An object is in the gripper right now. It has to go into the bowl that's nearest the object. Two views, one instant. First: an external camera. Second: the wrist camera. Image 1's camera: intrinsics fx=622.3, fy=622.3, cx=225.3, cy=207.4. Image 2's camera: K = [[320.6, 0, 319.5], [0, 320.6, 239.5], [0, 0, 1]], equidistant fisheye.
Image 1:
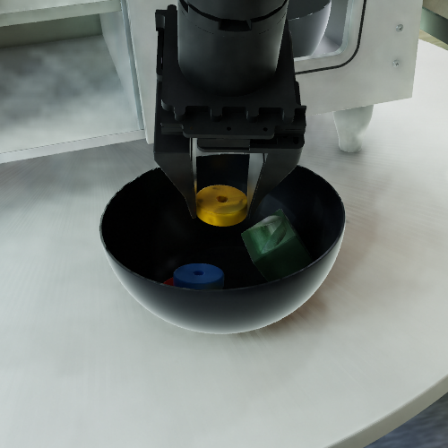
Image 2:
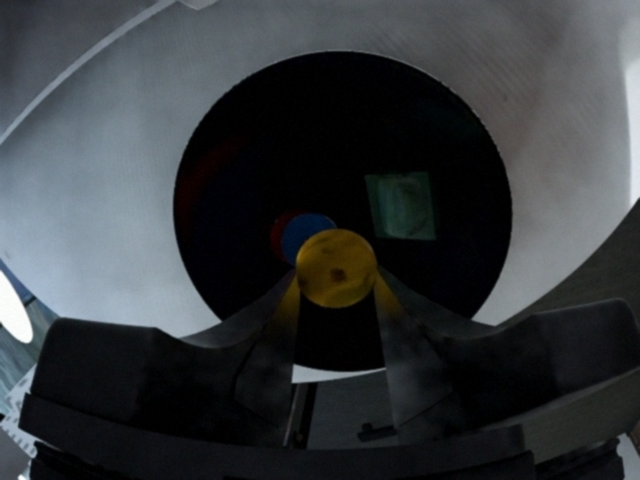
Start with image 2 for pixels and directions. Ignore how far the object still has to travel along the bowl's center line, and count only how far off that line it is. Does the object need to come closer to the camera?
Yes.
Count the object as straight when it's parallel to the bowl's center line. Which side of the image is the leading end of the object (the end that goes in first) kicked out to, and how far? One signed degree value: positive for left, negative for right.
7°
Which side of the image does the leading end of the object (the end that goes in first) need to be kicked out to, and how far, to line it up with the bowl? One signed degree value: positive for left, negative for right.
-7°
